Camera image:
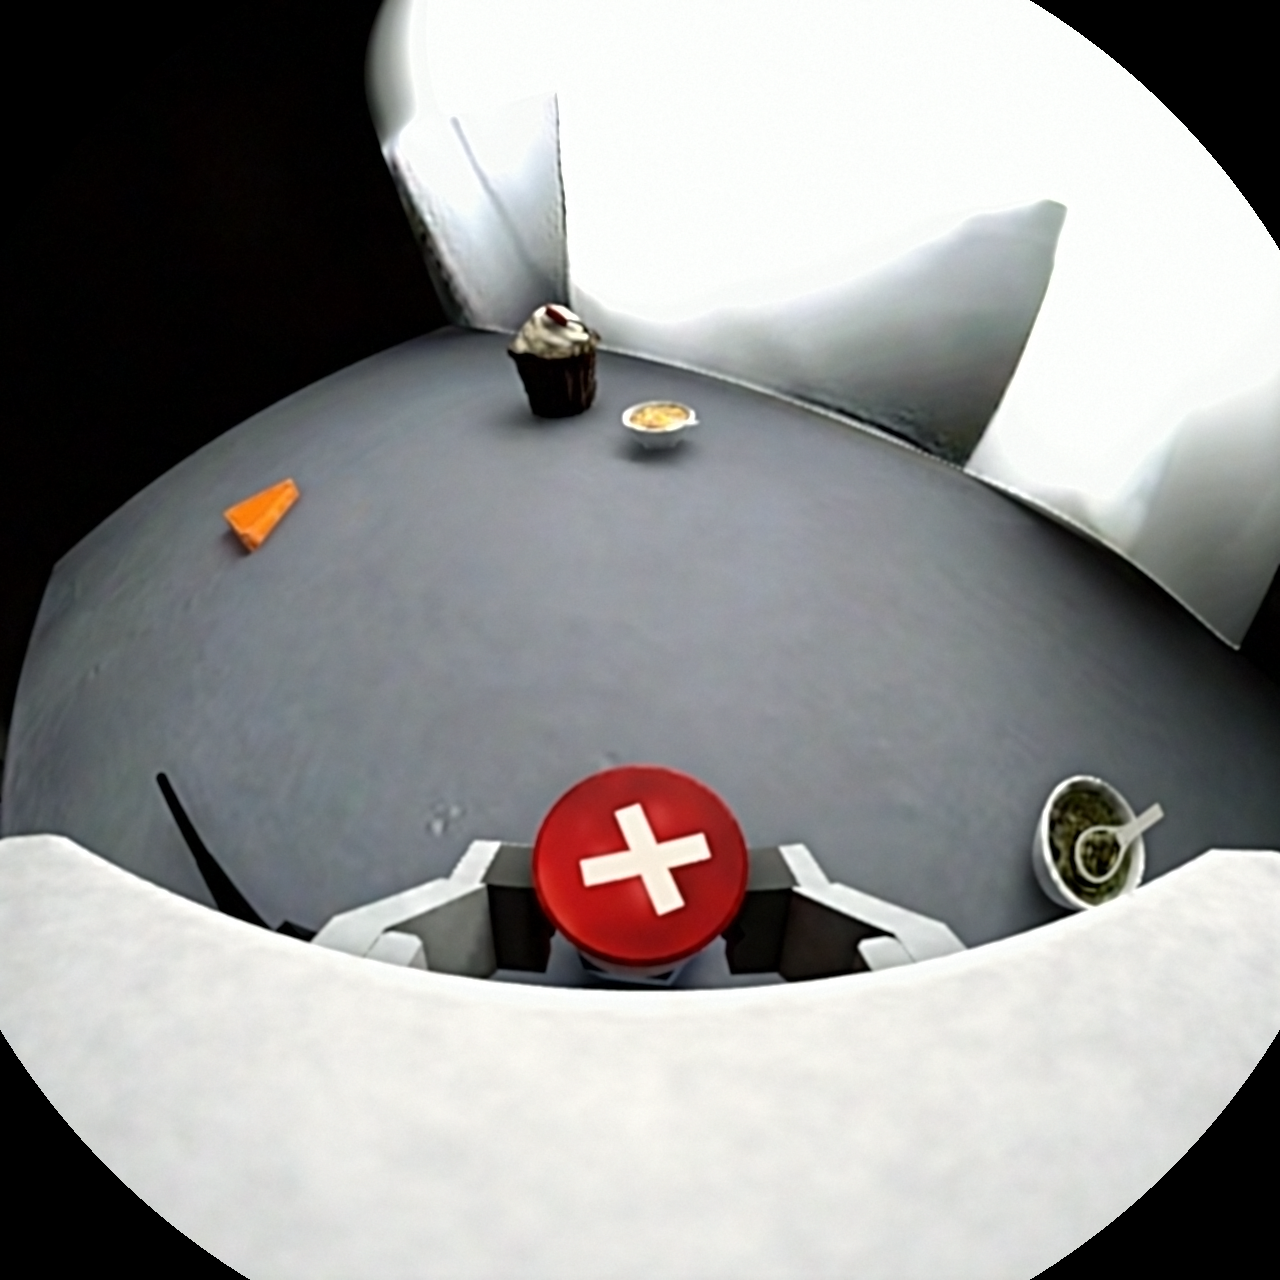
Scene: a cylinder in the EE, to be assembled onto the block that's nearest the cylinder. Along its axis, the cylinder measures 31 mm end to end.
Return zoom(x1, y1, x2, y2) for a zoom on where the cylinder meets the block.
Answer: zoom(540, 690, 830, 980)
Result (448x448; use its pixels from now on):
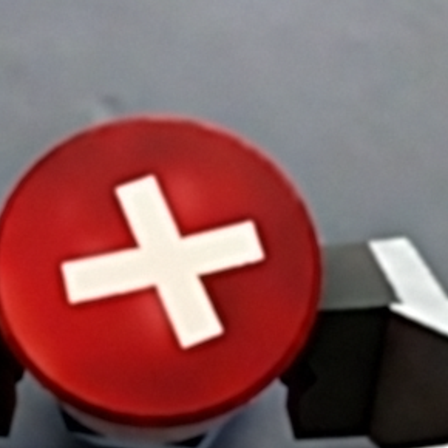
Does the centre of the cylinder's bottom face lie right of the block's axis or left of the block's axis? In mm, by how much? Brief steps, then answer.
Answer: Bottom at [151, 326], block at [146, 336]
Gap along the axis ≈ 6.1 mm
Pushed straight on, it lands at [154, 335]
Its miss has a component of 8.4 px right
Scale that way ≈ 7.57 px/mm
Offset = 8.4 / 7.57 = 1.1 mm
=> right, 1.1 mm
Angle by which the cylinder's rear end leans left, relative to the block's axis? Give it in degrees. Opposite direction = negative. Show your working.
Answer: Bottom at [151, 326]
30 mm back along its center line: [155, 262]
If it were straight, that would be at [129, 260]
The difference has a component of 25.9 px right
At about 10.93 px/mm, that's 25.9 / 10.93 = 2.4 mm
Its rear end leans asin(2.4 / 30) = 5° that way, so its bottom points left
=> -5
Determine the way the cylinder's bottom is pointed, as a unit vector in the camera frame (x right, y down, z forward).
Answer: [-0.02, 0.65, 0.76]
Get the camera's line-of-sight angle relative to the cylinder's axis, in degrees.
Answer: 11°
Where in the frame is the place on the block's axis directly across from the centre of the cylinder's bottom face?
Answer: [142, 327]
